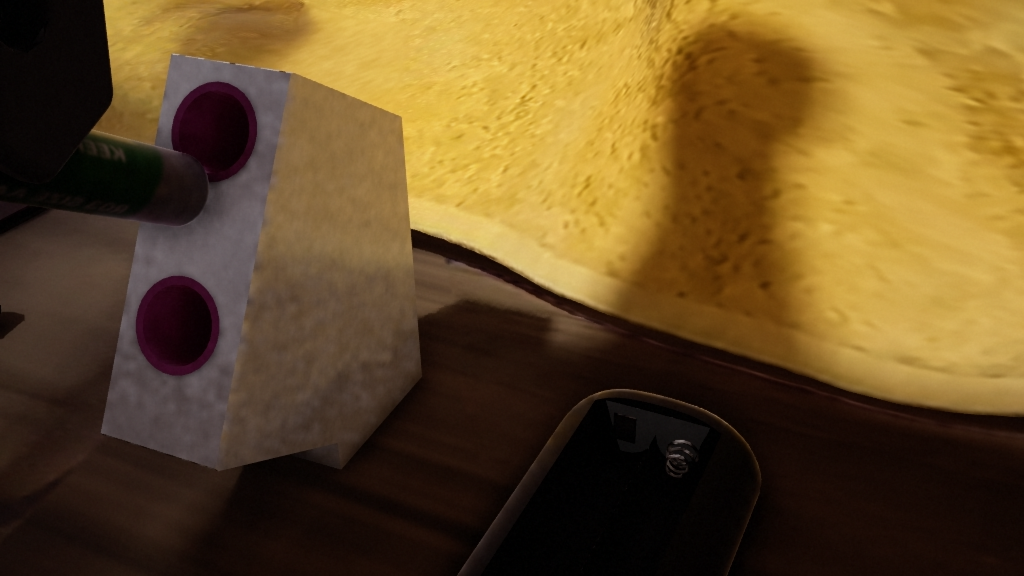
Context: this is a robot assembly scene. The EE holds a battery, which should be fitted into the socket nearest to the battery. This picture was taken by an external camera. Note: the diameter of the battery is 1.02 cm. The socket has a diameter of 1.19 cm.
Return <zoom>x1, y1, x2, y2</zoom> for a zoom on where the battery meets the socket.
<zoom>0, 20, 360, 380</zoom>
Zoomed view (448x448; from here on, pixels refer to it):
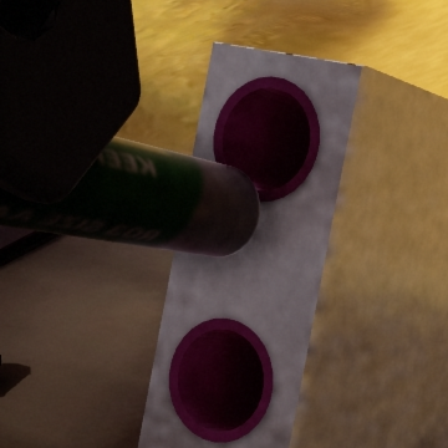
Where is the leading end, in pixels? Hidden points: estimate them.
[224, 212]
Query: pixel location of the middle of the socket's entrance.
[265, 139]
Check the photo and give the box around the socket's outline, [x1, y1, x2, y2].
[222, 87, 310, 190]
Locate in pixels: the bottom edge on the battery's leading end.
[214, 257]
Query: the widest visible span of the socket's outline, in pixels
104
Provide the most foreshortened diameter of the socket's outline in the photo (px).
87
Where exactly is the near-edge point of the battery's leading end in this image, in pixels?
[262, 221]
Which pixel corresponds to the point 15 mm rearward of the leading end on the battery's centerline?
[131, 193]
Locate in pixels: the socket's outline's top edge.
[276, 88]
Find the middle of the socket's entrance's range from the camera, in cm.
15.8 cm
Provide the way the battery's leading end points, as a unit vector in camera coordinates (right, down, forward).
[0.33, 0.04, 0.94]
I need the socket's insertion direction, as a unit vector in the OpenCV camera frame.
[0.33, 0.02, 0.94]
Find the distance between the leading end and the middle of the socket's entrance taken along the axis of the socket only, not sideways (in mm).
5
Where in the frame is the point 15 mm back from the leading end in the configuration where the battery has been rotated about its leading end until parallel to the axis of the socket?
[130, 195]
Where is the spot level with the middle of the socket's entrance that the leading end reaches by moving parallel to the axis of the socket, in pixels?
[253, 217]
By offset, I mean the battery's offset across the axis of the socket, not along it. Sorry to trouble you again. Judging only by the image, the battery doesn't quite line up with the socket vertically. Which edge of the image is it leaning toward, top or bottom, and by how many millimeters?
Bottom, 9 mm
